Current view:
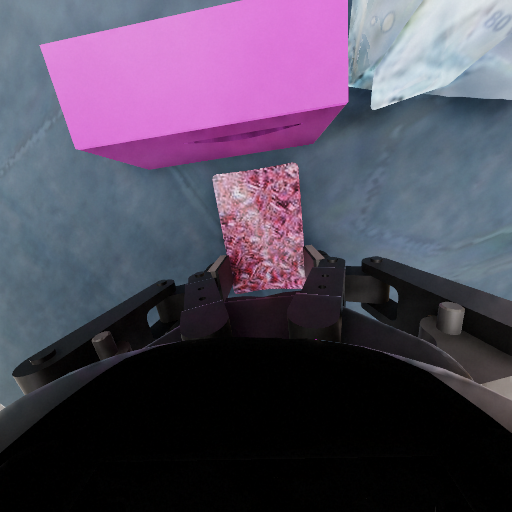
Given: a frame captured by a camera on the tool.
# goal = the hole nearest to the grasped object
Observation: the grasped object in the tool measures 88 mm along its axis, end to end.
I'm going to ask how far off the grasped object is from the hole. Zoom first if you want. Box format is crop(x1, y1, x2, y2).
crop(80, 50, 350, 320)
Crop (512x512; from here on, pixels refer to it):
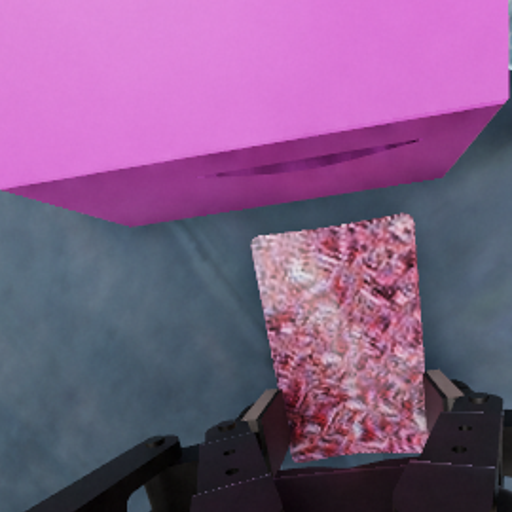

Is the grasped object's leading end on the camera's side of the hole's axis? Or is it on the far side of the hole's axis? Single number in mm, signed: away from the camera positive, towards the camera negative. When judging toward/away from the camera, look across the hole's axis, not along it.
28

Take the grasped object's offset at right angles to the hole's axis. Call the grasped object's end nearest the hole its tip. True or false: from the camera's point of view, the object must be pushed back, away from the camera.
False

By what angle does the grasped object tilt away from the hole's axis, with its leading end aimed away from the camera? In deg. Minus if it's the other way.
-1

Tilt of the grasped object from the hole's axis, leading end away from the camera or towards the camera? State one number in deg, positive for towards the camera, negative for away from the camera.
1

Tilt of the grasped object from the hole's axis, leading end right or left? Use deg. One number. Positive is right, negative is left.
-1

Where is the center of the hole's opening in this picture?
[307, 164]

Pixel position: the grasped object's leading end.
[329, 225]

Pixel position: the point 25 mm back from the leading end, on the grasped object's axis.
[339, 299]

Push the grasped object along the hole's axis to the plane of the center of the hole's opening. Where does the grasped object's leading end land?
[325, 190]
